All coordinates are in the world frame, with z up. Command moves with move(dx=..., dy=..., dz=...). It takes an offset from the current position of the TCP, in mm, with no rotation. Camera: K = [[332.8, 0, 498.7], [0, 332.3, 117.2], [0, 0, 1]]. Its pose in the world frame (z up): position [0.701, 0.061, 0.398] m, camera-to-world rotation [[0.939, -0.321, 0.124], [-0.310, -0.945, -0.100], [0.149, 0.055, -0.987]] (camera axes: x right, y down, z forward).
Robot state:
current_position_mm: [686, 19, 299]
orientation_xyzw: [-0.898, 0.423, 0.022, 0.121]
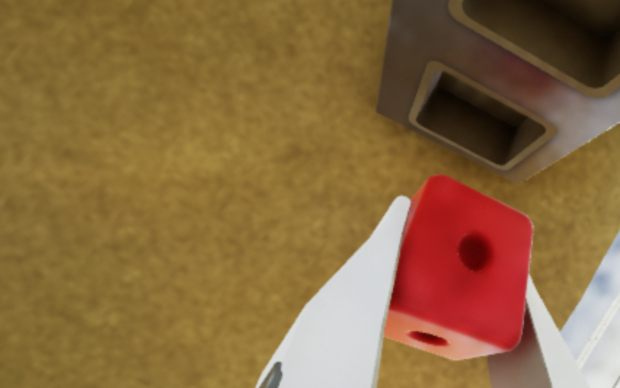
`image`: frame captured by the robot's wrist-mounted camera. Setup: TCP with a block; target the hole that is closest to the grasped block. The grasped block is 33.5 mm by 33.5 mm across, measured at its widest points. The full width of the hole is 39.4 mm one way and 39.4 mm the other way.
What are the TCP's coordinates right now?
[686, 19, 299]
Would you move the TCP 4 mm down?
move(dx=0, dy=0, dz=-4)
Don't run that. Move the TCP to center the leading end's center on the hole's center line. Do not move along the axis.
move(dx=-5, dy=7, dz=1)
